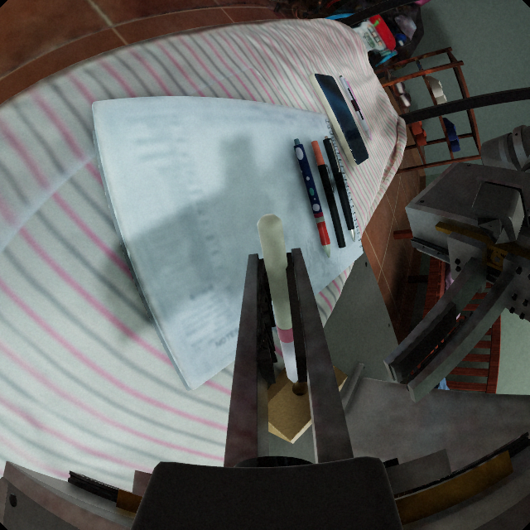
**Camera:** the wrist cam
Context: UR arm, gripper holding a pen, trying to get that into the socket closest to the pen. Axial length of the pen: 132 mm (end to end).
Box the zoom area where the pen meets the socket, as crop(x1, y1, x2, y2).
crop(240, 330, 340, 430)
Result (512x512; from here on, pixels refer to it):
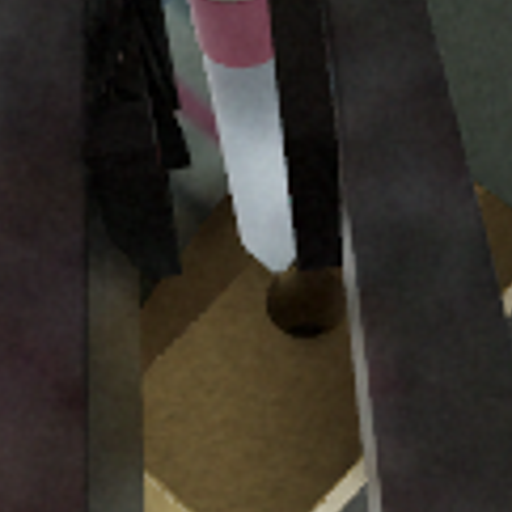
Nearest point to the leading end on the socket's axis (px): (307, 298)
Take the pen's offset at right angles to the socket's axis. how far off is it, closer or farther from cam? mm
farther, 5.7 mm
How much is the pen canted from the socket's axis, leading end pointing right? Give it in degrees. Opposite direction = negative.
1
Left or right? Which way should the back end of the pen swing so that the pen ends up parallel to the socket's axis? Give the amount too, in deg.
1° right
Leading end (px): (278, 262)
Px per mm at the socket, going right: 7.2
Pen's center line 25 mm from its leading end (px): (267, 187)
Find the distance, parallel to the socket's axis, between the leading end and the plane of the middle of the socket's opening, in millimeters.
Can't tell exactly from nearly end-on: probably 0 to 14 mm. A side view would settle it.
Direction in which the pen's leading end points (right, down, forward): [0.15, 0.75, 0.65]
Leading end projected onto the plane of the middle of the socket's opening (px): (279, 266)
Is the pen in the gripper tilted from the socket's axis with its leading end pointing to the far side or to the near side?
Near side
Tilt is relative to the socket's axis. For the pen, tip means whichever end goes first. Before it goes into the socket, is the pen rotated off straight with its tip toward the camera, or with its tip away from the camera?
It's rotated with its tip toward the camera.
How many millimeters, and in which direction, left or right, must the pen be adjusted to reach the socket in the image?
3.5 mm, right
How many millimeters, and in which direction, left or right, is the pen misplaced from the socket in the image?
3.5 mm, left
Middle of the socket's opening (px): (307, 301)
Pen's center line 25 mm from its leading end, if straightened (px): (272, 208)
